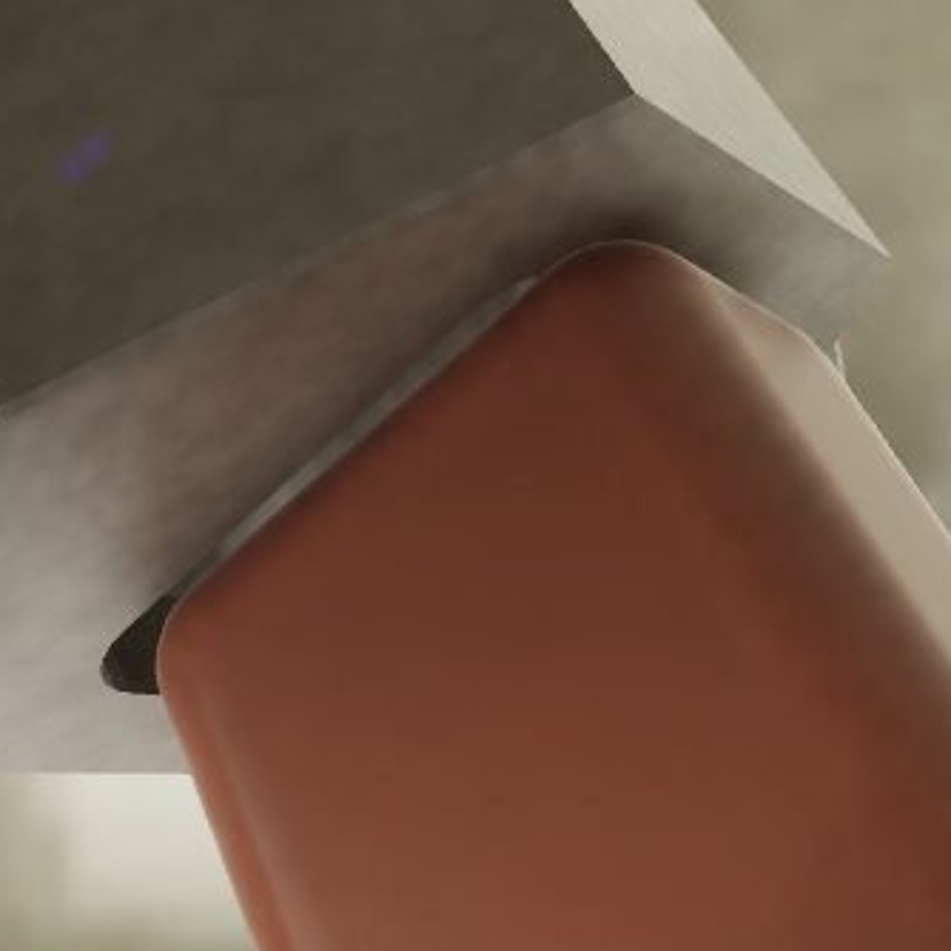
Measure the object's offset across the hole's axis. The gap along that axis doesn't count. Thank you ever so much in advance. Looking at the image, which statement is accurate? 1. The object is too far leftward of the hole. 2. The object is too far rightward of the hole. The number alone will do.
2
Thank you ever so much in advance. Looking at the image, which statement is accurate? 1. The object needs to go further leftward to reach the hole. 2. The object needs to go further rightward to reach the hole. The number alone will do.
1
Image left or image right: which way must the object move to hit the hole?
Image left
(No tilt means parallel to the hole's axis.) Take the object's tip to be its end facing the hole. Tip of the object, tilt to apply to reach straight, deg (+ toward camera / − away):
4°
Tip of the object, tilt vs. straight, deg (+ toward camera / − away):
-4°
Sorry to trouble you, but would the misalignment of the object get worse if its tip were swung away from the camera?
Yes
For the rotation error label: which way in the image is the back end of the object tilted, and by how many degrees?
Left, 2°
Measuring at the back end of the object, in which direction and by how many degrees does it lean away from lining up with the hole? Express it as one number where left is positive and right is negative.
+2°
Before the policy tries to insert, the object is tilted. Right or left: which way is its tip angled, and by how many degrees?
Right, 2 degrees
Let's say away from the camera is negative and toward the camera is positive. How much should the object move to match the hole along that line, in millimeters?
-6 mm
